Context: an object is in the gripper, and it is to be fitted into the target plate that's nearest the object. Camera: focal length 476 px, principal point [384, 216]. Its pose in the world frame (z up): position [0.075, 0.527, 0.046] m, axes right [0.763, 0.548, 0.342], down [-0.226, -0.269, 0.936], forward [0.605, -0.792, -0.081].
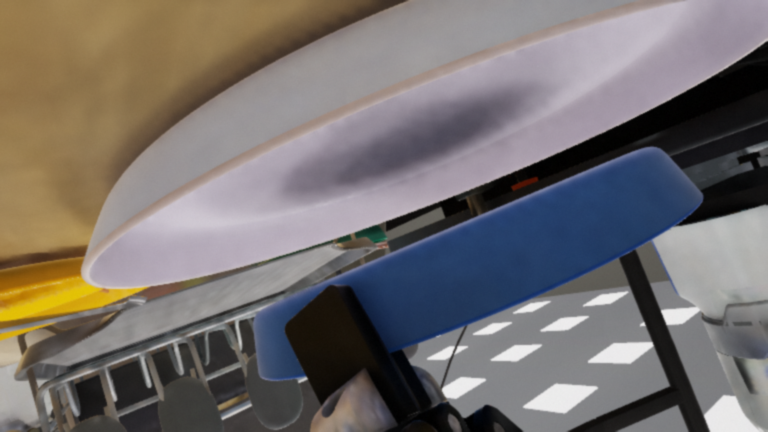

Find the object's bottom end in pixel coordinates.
[444, 230]

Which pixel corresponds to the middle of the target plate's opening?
[425, 180]

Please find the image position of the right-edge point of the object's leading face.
[633, 150]

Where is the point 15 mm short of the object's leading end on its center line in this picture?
[457, 262]

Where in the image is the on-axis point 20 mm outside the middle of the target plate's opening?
[443, 226]

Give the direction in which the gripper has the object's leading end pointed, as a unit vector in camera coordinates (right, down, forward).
[-0.39, -0.92, 0.07]

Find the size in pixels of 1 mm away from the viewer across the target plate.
0.3

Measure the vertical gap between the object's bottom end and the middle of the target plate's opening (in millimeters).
22

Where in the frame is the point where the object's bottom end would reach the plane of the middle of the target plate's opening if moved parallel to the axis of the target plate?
[426, 184]

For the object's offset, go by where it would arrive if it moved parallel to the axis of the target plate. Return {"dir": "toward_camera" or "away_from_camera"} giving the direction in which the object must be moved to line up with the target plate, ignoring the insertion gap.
{"dir": "toward_camera"}

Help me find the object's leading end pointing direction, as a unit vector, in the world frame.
[-0.04, -0.02, -1.00]

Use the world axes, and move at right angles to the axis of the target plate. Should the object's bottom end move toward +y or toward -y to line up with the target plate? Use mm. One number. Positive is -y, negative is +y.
-11

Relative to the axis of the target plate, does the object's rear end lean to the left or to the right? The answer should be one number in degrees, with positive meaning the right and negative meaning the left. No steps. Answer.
+3

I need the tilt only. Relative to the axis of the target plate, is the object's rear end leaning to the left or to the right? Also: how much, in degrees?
3° right

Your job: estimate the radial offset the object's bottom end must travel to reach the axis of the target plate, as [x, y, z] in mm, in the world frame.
[-10.1, 10.9, 0.0]

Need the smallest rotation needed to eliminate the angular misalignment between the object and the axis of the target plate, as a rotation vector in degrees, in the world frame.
[1, -3, 0]

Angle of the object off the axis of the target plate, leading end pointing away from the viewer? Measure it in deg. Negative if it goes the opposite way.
-1
